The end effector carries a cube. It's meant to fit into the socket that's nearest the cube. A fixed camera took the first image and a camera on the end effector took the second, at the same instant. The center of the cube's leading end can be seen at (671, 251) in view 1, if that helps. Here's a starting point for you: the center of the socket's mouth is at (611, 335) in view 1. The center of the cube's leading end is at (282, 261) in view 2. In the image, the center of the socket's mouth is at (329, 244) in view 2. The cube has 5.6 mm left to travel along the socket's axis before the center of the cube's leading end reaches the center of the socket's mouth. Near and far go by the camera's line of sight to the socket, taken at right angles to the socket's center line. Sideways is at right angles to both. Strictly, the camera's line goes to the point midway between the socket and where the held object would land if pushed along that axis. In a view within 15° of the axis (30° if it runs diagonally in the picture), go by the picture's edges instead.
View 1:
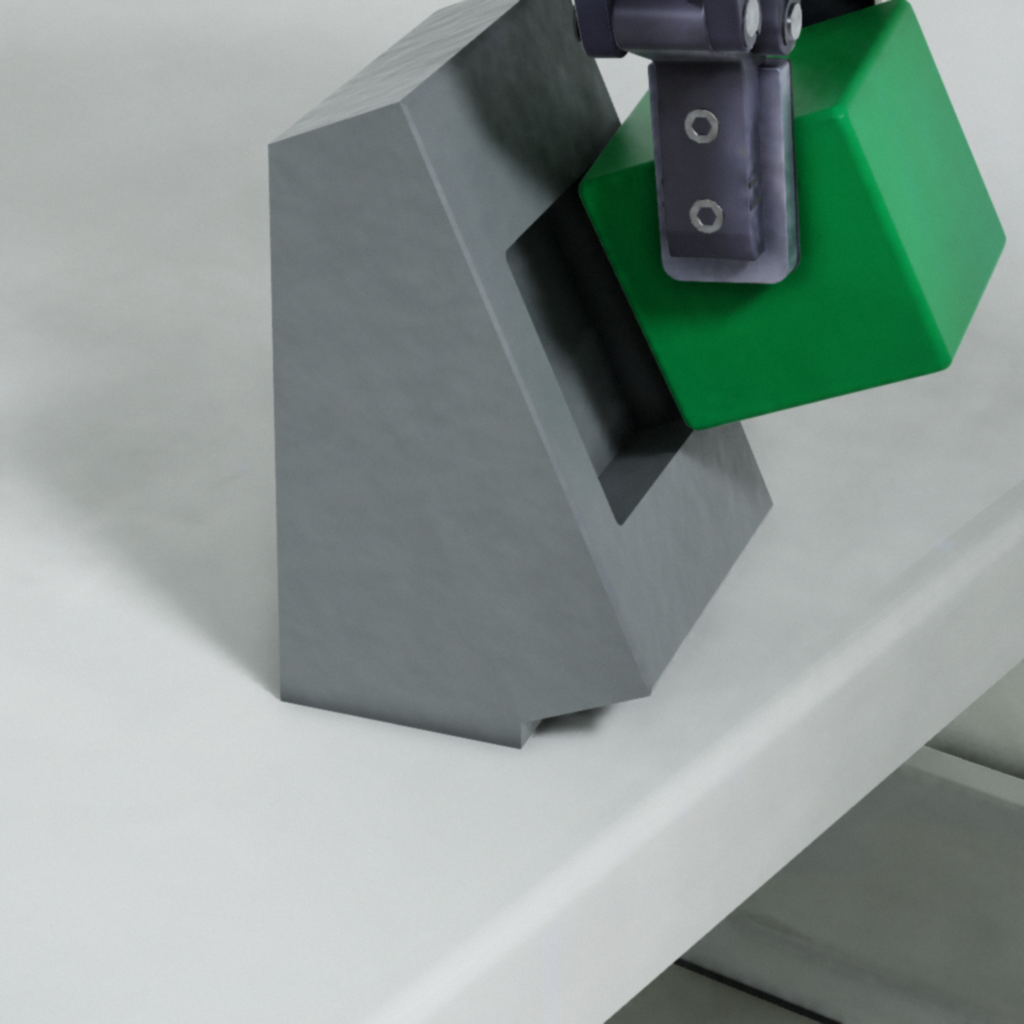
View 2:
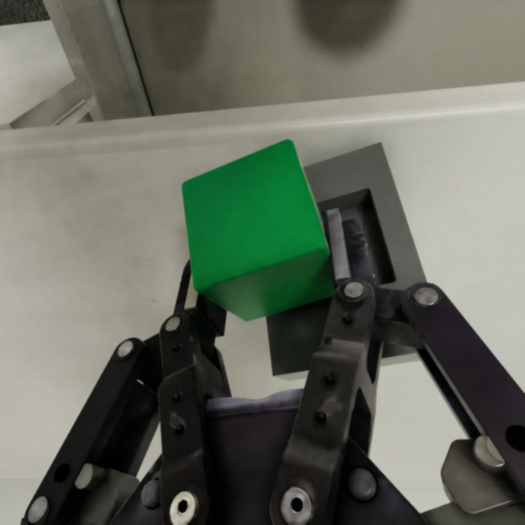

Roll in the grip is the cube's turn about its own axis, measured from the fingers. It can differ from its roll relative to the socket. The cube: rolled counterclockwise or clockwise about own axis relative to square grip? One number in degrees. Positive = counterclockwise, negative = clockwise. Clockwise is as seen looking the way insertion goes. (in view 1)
+7
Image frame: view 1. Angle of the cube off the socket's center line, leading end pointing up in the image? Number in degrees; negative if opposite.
0
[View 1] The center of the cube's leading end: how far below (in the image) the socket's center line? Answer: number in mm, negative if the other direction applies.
-11.3
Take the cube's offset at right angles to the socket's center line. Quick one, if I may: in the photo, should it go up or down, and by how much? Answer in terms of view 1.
Down, 11.3 mm
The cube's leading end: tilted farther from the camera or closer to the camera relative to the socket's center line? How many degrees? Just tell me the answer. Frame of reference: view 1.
Farther, 1°
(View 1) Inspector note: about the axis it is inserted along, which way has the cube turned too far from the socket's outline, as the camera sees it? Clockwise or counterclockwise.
counterclockwise
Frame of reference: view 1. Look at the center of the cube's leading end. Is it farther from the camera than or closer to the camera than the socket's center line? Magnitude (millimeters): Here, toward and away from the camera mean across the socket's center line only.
Farther, 21.1 mm
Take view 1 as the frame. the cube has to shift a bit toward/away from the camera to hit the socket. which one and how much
toward, 21.1 mm
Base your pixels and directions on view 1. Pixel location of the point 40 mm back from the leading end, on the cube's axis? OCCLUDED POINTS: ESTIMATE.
(877, 193)
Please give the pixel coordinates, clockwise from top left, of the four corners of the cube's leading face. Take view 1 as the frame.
(655, 70), (761, 308), (687, 438), (571, 187)
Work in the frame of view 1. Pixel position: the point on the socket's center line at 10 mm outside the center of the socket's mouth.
(663, 321)
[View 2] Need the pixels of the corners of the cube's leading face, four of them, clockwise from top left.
(228, 235), (316, 203), (346, 292), (244, 324)
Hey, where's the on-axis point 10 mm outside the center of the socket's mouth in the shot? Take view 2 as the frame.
(325, 235)
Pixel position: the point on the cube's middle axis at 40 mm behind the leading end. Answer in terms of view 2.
(252, 222)
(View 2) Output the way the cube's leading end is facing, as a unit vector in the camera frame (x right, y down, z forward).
[0.33, 0.38, 0.87]
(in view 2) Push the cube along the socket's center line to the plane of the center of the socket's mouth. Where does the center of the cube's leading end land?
(285, 265)
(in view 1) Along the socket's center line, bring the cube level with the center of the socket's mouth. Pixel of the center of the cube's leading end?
(643, 259)
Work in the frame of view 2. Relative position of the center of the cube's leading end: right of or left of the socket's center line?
Left
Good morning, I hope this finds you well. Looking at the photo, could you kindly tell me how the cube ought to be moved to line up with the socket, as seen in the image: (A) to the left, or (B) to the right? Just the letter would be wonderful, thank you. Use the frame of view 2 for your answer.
B
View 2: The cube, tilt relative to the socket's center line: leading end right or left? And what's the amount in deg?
Left, 1°
